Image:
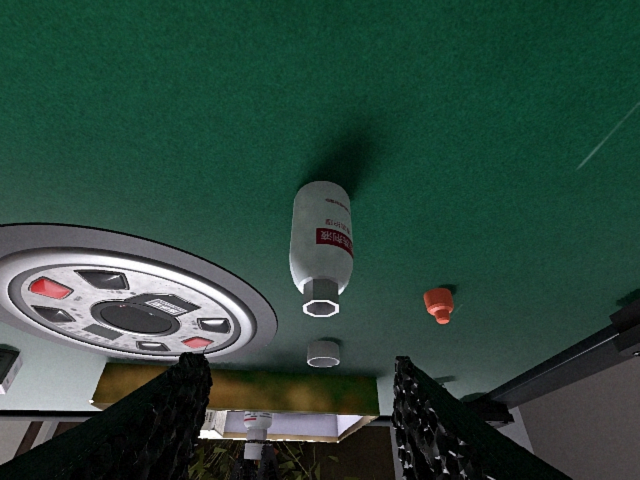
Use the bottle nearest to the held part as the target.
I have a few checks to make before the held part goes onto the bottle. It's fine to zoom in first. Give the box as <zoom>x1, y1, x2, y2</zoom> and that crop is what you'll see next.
<zoom>200, 380, 300, 480</zoom>
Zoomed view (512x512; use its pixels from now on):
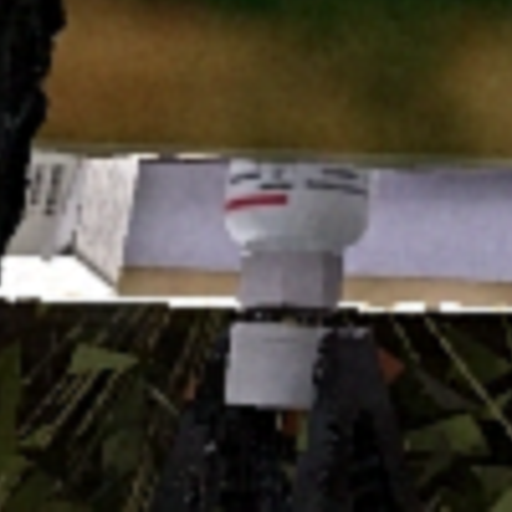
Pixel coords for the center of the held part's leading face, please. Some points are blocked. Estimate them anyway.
(297, 326)
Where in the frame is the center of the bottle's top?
(287, 310)
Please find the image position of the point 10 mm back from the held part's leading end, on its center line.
(291, 377)
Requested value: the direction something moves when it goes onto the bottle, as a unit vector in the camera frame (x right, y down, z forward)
[0.01, -0.78, 0.63]
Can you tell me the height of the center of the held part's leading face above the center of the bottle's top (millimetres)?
3.2
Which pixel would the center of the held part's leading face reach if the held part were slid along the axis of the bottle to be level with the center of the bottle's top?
(299, 310)
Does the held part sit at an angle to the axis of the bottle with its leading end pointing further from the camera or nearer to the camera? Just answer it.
Nearer
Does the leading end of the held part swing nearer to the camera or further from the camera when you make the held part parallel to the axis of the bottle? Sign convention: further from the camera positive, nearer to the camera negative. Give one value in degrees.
+5.4
